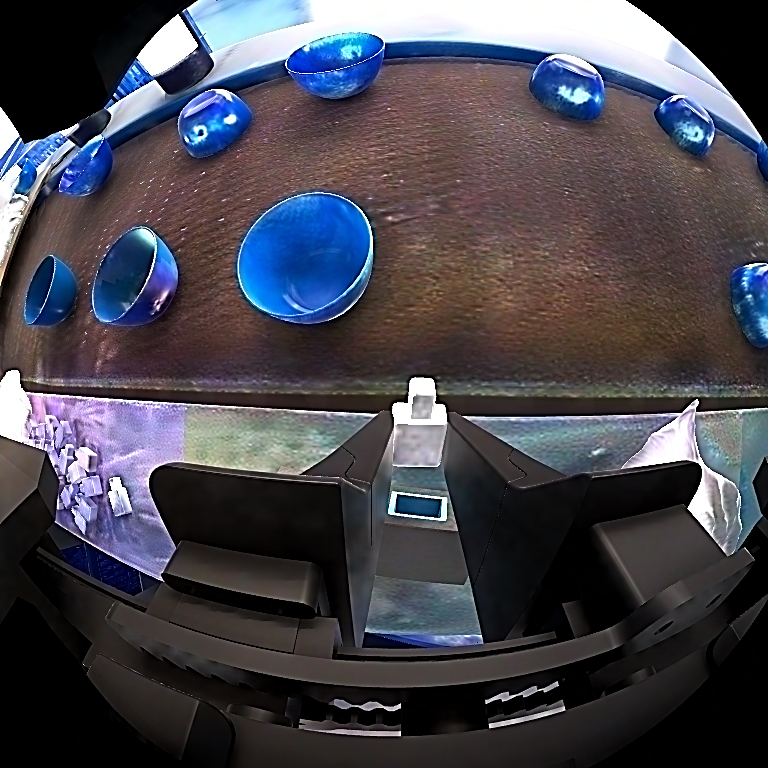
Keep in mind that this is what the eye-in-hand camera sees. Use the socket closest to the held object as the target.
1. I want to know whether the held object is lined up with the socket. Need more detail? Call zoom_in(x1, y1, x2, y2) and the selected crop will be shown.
zoom_in(270, 360, 490, 580)
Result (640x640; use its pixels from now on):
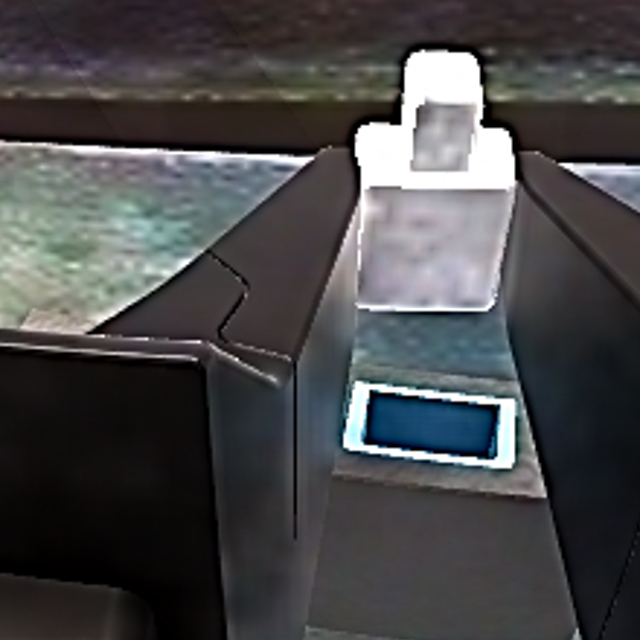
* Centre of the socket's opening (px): (431, 424)
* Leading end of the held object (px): (421, 284)
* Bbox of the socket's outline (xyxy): [359, 389, 500, 460]
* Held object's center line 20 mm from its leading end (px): (436, 165)
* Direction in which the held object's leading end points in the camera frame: [-0.02, 0.79, 0.61]
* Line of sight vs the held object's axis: 40 deg
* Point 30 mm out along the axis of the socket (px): (457, 254)
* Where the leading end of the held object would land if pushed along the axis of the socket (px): (406, 404)
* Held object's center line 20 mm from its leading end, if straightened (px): (437, 147)

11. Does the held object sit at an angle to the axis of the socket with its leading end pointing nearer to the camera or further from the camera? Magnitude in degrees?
9 deg further

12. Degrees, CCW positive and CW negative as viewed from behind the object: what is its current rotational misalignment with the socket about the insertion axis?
7°

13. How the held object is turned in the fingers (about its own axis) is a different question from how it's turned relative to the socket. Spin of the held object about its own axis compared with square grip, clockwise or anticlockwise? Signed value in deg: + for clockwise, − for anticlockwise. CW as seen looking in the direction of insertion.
+1

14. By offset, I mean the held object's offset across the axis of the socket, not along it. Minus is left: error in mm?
-4 mm

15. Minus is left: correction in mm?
4 mm

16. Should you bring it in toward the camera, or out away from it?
In toward the camera

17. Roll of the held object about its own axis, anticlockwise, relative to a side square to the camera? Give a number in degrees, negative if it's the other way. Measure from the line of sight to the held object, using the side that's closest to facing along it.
+7
